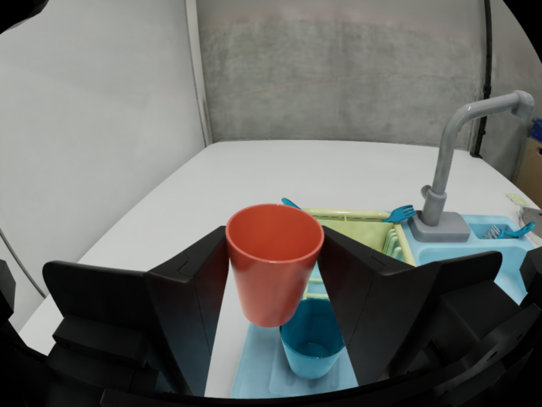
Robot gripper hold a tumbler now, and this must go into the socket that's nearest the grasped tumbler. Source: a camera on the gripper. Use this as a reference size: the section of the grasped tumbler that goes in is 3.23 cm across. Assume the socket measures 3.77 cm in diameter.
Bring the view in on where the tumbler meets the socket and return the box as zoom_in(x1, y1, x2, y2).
zoom_in(140, 177, 370, 407)
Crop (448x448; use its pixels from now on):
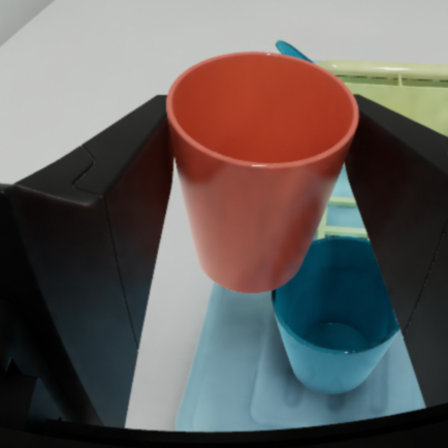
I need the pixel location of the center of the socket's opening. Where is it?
(342,290)
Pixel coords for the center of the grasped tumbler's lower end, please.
(249,249)
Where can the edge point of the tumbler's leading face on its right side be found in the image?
(303,252)
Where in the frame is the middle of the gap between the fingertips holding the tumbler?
(254,116)
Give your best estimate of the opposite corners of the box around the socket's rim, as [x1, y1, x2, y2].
[276, 238, 408, 348]
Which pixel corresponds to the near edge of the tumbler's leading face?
(246,295)
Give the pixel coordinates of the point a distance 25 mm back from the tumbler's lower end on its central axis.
(255,190)
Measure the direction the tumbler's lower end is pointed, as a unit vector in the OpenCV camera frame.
[-0.06, 0.86, 0.50]
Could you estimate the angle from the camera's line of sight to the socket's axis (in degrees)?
30
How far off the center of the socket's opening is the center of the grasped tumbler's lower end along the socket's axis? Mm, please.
10 mm
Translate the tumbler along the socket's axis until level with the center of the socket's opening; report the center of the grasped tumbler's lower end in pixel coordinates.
(252,268)
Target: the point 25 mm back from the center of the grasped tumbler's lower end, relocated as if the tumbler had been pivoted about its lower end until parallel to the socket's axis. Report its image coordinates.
(241,191)
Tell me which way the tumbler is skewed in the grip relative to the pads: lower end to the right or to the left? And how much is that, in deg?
1° left
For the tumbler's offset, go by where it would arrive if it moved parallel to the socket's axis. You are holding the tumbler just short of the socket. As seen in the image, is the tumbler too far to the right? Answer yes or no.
No
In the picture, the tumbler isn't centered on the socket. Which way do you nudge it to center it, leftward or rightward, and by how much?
Rightward, 26 mm
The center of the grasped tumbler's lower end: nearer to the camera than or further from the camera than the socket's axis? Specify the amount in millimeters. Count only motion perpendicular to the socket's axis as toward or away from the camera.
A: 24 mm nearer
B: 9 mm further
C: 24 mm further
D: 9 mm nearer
B
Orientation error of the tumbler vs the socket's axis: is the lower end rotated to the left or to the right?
left
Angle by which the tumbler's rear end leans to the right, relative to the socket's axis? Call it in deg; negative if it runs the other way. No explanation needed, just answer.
8
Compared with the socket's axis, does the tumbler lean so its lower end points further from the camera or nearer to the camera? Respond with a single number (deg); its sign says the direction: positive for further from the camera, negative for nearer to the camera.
-1
